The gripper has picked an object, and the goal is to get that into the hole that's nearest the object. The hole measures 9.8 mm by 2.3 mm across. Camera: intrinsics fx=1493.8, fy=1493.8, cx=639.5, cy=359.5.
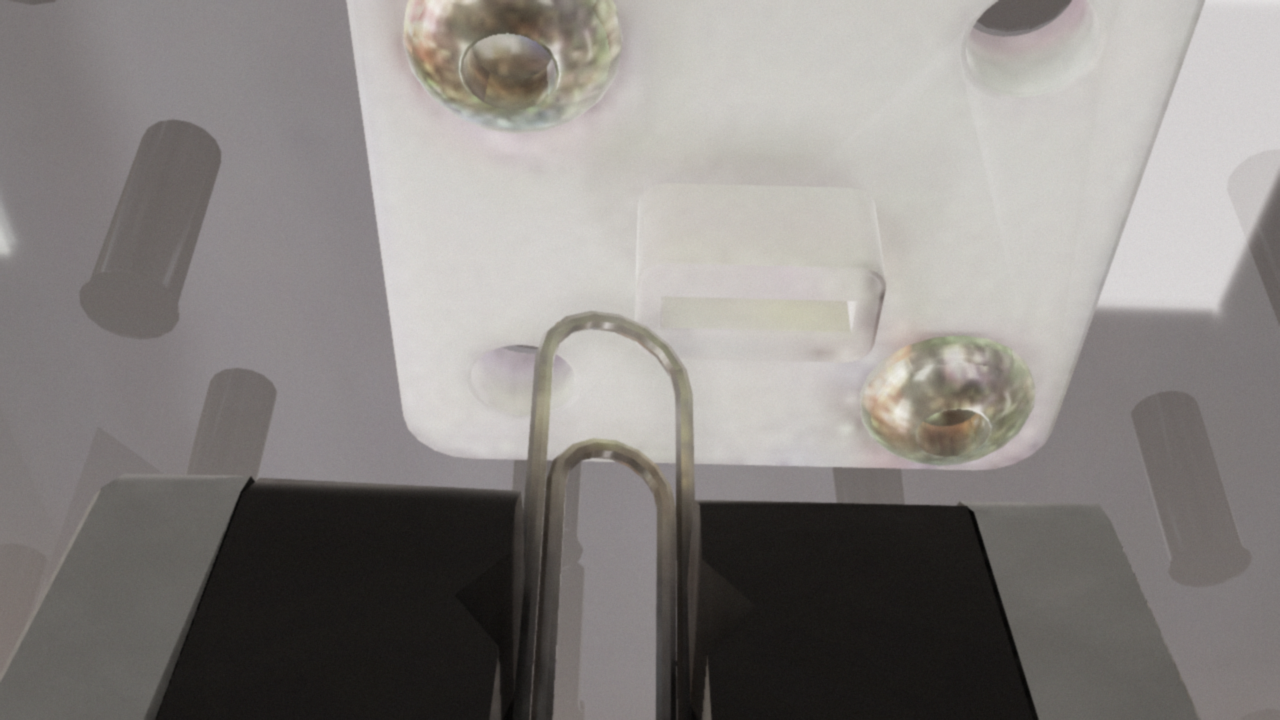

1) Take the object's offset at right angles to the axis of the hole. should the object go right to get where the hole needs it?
yes
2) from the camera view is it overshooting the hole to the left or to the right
to the left
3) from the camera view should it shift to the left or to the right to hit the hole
to the right
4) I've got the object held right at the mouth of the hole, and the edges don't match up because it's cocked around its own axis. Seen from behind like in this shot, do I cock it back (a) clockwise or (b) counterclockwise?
b
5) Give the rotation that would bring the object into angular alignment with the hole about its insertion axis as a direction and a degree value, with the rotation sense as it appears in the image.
anticlockwise 21 deg
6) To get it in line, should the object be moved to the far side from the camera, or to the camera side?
To the far side from the camera, 4 mm.
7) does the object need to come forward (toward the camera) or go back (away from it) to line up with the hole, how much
back, 4 mm
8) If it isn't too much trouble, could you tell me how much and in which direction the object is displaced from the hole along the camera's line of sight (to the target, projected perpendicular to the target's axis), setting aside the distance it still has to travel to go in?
4 mm toward the camera
